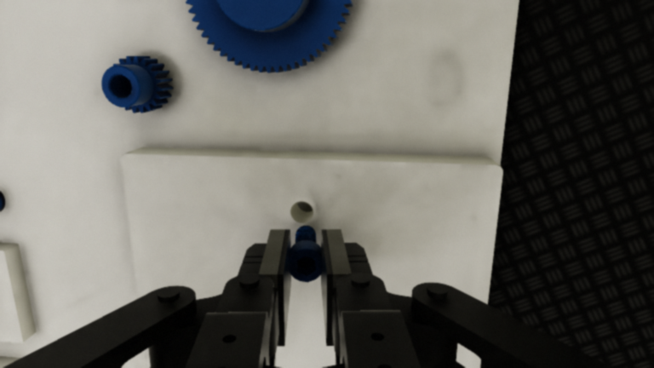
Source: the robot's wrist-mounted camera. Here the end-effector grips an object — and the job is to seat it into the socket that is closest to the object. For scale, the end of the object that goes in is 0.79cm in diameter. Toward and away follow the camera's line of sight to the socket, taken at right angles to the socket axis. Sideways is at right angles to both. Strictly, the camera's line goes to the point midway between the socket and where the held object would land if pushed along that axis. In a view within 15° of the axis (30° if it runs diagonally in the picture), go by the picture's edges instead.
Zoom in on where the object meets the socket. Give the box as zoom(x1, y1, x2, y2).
zoom(260, 170, 360, 270)
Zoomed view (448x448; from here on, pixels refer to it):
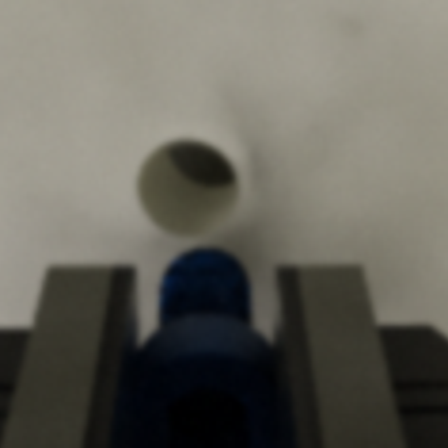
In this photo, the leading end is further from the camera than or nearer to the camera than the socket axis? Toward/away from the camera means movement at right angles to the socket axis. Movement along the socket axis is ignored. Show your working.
Leading end at (205, 287), socket at (188, 189)
Gap along the axis ≈ 3.7 mm
Pushed straight in, it lands at (211, 271)
Its miss has a component of 64.4 px further from the camera
Scale that way ≈ 10.36 px/mm
Offset = 64.4 / 10.36 = 6.2 mm
Answer: further
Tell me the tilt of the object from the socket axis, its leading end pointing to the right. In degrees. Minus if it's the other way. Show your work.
Leading end at (205, 287)
20 mm back along its center line: (206, 384)
If it were straight, that would be at (163, 384)
The difference has a component of 38.6 px to the right
At about 12.67 px/mm, that's 38.6 / 12.67 = 3.0 mm
Its tail end leans asin(3.0 / 20) = 9° that way, so its leading end points to the left
Answer: -9
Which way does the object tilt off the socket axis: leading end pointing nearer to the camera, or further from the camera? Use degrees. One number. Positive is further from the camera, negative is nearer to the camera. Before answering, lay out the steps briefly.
Leading end at (205, 287)
20 mm back along its center line: (206, 384)
If it were straight, that would be at (163, 384)
The difference has a component of 16.1 px nearer to the camera
At about 11.53 px/mm, that's 16.1 / 11.53 = 1.4 mm
Its tail end leans asin(1.4 / 20) = 4° that way, so its leading end points further from the camera
Answer: 4
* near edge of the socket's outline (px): (208, 145)
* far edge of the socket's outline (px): (168, 231)
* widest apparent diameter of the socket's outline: 101 px
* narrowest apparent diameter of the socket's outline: 93 px
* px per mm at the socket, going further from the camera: 10.5
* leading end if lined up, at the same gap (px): (180, 203)
